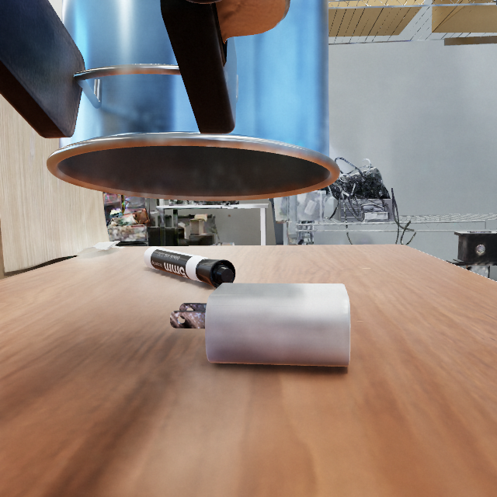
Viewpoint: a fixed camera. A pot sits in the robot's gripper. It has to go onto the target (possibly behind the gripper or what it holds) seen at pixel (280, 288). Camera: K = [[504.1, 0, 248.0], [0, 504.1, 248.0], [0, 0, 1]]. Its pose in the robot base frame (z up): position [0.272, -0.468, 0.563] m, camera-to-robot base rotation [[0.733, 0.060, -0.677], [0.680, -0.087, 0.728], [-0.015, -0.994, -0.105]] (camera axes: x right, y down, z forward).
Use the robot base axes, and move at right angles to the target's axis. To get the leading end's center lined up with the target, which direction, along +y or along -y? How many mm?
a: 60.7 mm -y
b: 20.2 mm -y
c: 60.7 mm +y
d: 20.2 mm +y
d
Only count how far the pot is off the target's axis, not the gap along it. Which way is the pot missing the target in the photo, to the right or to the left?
It's missing it to the left.
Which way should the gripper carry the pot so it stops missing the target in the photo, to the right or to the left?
It should carry it to the right.
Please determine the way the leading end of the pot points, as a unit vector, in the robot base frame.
[0.09, -0.13, -0.99]
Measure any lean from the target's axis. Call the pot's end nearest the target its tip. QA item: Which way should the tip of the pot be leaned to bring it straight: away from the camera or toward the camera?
The tip should be leaned 8.9° away from the camera.
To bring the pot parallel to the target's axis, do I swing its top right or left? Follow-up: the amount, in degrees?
1.3 degrees left
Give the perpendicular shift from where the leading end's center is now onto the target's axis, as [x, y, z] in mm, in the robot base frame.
[19.7, 20.2, 0.0]
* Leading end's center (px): [197, 180]
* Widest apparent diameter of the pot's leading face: 292 px
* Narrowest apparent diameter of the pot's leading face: 57 px
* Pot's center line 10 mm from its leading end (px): [198, 152]
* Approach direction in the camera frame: [0.01, 0.99, 0.10]
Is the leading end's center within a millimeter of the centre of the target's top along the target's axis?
No
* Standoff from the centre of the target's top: 38.6 mm
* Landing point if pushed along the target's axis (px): [200, 290]
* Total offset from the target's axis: 28.2 mm
